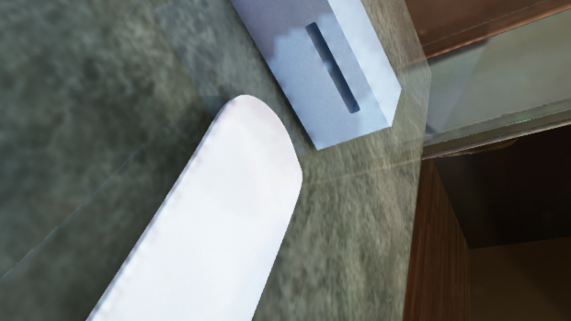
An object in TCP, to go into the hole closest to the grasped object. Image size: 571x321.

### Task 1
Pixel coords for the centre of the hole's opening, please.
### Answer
(333, 70)
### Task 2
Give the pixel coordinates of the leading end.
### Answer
(278, 124)
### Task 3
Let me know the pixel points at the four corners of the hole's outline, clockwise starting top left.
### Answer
(304, 26), (315, 21), (361, 110), (350, 114)
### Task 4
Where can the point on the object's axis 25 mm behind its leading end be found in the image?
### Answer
(260, 161)
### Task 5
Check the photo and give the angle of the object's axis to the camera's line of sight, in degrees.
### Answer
29
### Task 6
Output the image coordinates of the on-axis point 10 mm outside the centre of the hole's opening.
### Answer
(327, 79)
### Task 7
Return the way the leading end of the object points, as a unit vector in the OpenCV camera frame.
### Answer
[0.17, -0.48, 0.86]
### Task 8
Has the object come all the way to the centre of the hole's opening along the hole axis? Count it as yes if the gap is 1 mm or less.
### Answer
No
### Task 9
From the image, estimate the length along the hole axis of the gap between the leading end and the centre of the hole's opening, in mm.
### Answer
30
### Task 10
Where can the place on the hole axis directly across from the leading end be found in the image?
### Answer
(311, 103)
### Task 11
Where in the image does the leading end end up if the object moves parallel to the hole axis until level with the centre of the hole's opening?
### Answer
(304, 90)
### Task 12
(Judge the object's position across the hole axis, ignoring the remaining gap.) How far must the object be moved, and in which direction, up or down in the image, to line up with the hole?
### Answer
10 mm up
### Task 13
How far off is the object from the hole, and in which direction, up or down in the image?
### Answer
10 mm down
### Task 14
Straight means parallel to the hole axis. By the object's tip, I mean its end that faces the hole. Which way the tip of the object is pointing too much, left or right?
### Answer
It points too much to the left.
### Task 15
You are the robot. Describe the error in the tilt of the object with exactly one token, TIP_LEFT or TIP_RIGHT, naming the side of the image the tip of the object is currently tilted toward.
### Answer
TIP_LEFT
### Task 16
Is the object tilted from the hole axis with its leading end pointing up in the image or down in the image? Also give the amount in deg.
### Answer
3° down
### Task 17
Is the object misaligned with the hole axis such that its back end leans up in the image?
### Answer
Yes
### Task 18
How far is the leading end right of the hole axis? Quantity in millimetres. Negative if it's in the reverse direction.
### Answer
-12
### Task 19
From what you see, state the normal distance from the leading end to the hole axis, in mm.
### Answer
16
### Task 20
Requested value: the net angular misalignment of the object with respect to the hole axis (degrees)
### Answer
8
